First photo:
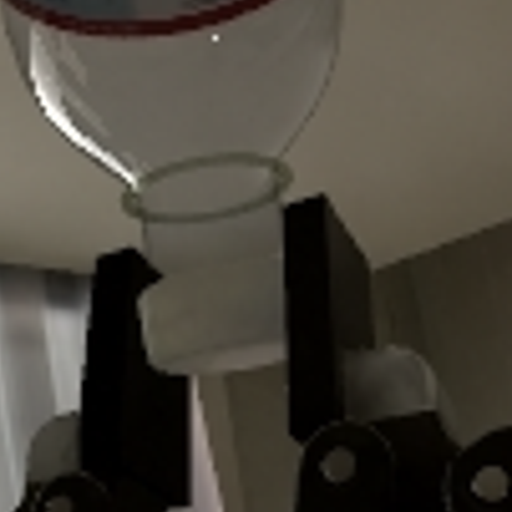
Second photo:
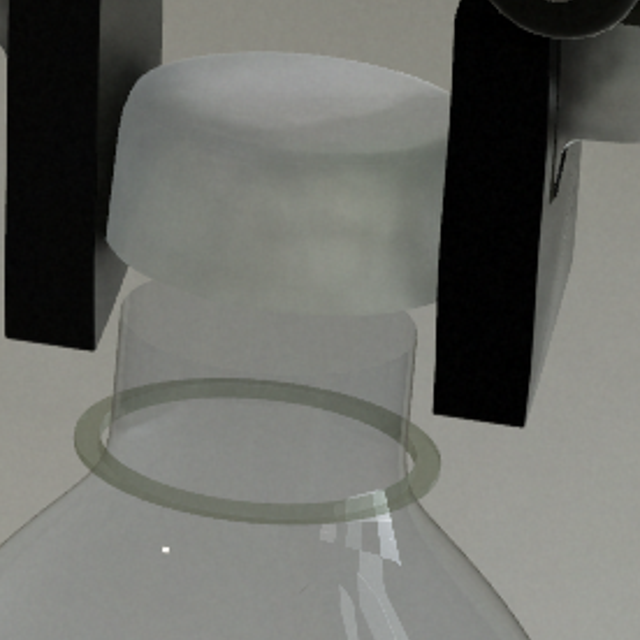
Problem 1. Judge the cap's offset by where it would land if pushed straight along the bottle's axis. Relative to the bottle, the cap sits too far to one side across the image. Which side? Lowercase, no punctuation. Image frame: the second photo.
right

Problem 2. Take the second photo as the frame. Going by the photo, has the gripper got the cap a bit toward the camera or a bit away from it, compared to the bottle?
A bit away from the camera, 2.9 mm.

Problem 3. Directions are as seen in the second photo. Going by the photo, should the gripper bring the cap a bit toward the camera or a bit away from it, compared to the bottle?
A bit toward the camera, 2.9 mm.
